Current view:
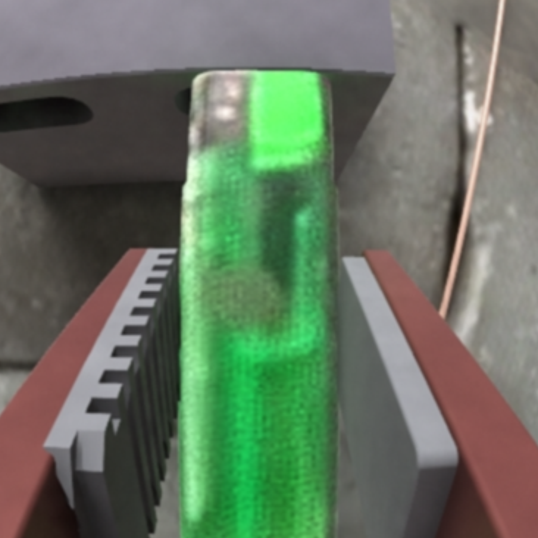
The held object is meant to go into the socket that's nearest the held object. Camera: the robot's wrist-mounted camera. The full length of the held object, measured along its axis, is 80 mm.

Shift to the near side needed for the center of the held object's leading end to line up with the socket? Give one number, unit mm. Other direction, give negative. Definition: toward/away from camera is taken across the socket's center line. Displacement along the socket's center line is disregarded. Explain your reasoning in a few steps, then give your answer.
Leading end at (261, 86), socket at (249, 102)
Gap along the axis ≈ 1.5 mm
Pushed straight in, it lands at (261, 78)
Its miss has a component of 24.0 px to the near side
Scale that way ≈ 2.43 px/mm
Offset = 24.0 / 2.43 = 9.9 mm
So: -9.9
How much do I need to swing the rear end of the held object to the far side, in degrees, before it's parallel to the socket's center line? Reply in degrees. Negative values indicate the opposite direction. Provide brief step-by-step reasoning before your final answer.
Leading end at (261, 86)
50 mm back along its center line: (258, 409)
If it were straight, that would be at (259, 406)
The difference has a component of 3.4 px to the near side
At about 1.05 px/mm, that's 3.4 / 1.05 = 3.2 mm
Its rear end leans asin(3.2 / 50) = 4° that way, so its leading end points to the far side
So: +4
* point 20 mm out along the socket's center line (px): (247, 210)
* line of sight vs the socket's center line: 66 degrees
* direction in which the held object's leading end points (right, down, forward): [0.00, -1.00, 0.04]
